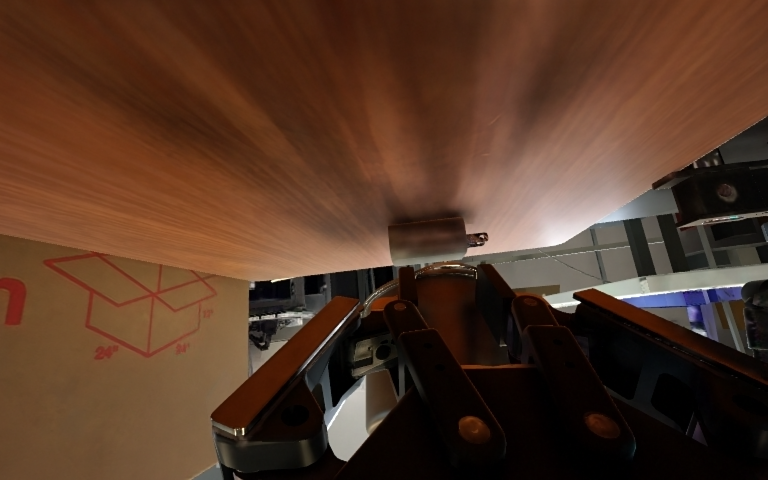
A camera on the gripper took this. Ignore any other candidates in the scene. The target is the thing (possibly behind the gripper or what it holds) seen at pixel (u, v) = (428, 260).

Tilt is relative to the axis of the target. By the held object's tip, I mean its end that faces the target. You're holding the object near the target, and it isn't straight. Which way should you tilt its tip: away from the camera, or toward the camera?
toward
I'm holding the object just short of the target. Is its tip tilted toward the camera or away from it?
Away from the camera.
